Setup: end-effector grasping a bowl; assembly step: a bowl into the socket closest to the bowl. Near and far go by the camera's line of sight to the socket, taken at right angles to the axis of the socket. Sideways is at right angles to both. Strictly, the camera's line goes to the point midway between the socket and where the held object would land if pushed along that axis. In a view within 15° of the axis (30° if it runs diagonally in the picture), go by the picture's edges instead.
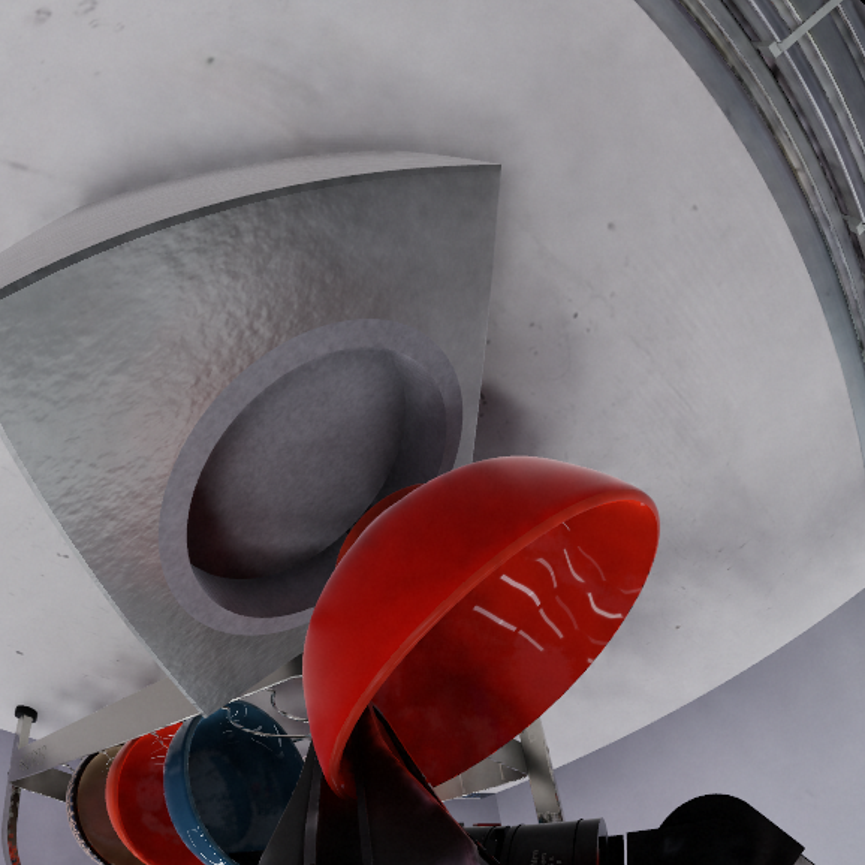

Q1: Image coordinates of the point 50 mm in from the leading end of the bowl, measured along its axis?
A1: (501, 655)
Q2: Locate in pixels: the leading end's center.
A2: (401, 547)
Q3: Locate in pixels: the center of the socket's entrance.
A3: (333, 497)
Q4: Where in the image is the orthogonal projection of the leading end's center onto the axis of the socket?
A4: (350, 512)
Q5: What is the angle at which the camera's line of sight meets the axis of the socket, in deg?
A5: 51°
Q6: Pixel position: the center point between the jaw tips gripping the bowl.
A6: (368, 735)
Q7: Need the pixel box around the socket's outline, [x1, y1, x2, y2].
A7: [186, 347, 446, 617]
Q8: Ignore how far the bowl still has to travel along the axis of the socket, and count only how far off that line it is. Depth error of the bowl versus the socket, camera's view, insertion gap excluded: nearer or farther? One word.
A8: farther
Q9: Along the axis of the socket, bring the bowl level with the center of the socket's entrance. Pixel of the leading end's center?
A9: (386, 534)
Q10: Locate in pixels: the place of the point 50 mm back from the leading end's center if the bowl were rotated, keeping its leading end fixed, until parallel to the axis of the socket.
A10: (516, 650)
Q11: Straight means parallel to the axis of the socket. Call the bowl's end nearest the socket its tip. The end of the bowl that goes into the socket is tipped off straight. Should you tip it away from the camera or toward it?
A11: toward
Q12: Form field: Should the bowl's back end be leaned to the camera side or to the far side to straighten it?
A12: The back end should be leaned 8° to the far side.
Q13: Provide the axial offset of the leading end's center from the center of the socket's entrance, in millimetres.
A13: 7.7 mm
